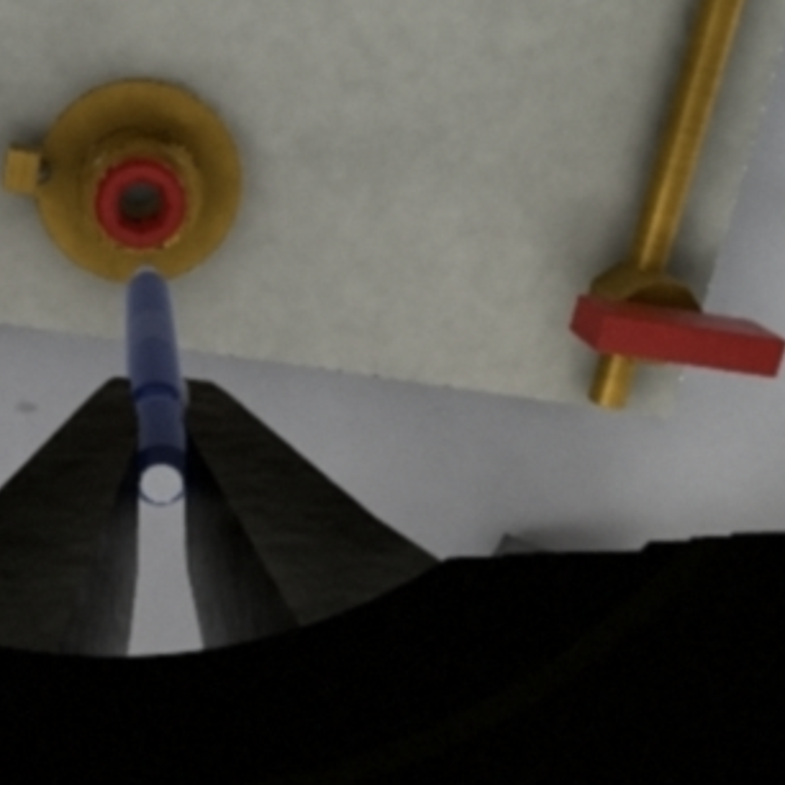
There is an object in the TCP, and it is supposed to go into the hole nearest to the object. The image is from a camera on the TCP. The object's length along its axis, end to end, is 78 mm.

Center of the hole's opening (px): (140, 205)
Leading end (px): (146, 274)
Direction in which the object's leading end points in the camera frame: [-0.02, -0.29, 0.96]
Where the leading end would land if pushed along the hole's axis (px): (142, 241)
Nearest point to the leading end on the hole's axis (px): (144, 234)
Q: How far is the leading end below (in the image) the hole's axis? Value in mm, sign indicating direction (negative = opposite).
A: 7.2
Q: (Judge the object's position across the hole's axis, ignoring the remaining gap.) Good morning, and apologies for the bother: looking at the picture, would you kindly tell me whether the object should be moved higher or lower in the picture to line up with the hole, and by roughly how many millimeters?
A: Higher, by 7.2 mm
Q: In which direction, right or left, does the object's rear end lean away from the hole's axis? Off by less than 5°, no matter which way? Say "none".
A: none
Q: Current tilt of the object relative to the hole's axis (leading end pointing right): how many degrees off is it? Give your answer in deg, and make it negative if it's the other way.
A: 0
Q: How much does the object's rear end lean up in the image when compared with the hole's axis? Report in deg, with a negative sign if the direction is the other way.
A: -1
